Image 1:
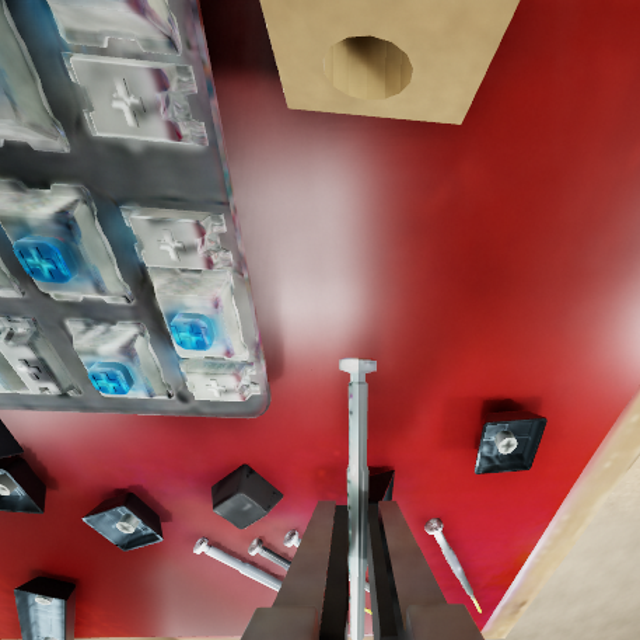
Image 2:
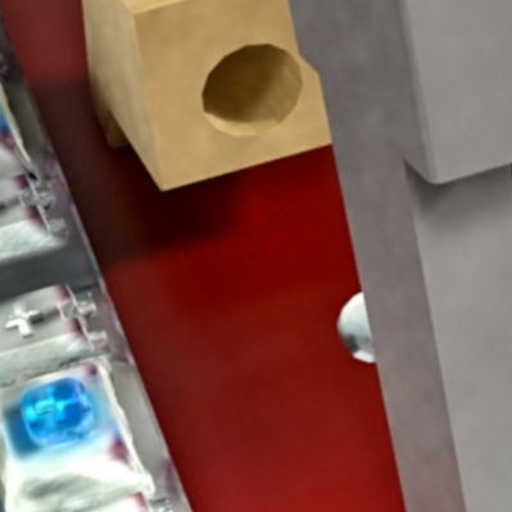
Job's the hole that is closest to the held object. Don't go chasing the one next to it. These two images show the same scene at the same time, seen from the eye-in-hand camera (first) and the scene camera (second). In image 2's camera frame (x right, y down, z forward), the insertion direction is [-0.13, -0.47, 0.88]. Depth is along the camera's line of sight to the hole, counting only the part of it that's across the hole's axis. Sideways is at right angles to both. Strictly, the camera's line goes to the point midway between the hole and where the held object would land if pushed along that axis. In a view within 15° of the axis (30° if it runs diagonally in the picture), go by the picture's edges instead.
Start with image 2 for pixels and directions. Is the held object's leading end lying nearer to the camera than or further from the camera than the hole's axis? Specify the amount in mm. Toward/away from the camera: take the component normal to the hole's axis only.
further, 8 mm
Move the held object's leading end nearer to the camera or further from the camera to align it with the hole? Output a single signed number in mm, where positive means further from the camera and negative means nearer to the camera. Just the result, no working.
-8
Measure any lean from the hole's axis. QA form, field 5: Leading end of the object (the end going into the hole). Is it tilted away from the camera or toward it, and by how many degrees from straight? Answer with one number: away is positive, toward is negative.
3°
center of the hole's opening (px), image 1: [368, 71]
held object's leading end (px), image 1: [358, 358]
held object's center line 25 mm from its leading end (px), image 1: [356, 486]
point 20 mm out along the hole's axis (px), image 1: [364, 271]
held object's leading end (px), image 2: [372, 318]
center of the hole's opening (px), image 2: [252, 90]
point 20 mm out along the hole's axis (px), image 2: [323, 178]
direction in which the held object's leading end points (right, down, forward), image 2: [-0.11, -0.43, 0.90]
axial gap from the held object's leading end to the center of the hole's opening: 32 mm
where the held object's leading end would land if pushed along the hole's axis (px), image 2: [255, 162]
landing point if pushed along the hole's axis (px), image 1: [360, 114]
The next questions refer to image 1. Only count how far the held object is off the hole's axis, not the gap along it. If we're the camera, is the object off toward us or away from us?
away from us
